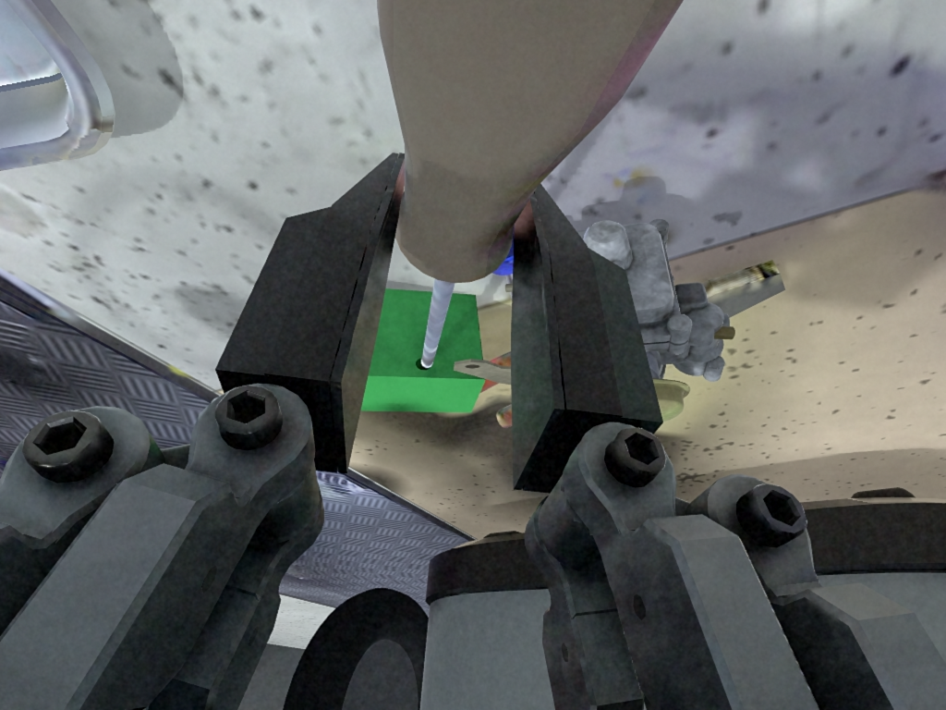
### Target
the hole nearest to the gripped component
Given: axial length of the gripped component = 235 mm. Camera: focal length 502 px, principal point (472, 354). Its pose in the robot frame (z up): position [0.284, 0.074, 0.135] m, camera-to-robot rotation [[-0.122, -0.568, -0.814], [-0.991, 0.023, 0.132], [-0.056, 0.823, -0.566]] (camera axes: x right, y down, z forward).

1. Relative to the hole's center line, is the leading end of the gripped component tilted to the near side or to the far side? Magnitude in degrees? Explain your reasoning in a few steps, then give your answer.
If it were straight, the gripped component would be seen about 33° from end-on
It's seen about 12° from end-on
Its tail end leans 33 - 12 = 21° to the near side, so its leading end points to the far side
Final answer: Far side, 21°
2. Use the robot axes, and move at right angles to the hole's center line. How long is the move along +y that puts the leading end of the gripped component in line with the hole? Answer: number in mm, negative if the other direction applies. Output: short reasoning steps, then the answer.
Move right ≈ -1.6 mm, along [-0.32, -0.94, 0.08]
Move to the far side ≈ -0.2 mm, along [-0.03, -0.08, -1.00]
y: -1.6 × -0.94 + -0.2 × -0.08 = 1.5 mm
Final answer: +1.5
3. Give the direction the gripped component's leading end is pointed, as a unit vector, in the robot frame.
[-0.89, 0.28, -0.37]
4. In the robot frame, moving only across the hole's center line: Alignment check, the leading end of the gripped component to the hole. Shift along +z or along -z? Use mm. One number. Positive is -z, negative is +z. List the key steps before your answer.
Move right ≈ -1.6 mm, along [-0.32, -0.94, 0.08]
Move to the far side ≈ -0.2 mm, along [-0.03, -0.08, -1.00]
z: -1.6 × 0.08 + -0.2 × -1.0 = 0.1 mm
Final answer: -0.1
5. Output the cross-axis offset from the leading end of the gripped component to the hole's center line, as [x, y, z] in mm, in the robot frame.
[0.5, 1.5, 0.1]
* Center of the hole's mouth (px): (423, 364)
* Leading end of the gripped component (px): (427, 362)
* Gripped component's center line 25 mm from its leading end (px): (430, 351)
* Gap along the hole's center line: 2.0 mm
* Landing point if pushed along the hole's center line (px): (426, 364)
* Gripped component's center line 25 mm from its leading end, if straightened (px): (434, 331)
